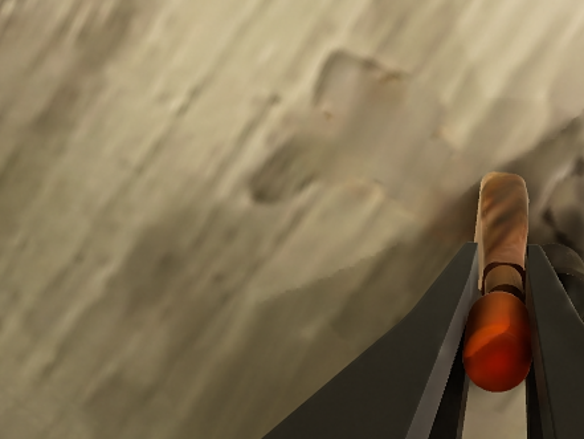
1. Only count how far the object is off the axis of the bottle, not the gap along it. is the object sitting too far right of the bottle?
no

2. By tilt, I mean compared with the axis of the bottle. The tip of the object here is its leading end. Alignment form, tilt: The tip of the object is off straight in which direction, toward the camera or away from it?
The tip is off straight by 3° away from the camera.

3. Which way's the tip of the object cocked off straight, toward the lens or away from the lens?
Away

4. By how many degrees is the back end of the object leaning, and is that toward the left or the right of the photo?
3°, toward the left.

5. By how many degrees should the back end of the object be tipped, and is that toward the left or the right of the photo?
3°, toward the right.

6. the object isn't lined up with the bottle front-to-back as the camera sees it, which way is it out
forward, toward the camera

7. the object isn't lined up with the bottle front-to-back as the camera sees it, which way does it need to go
back, away from the camera

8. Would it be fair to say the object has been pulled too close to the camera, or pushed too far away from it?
pulled
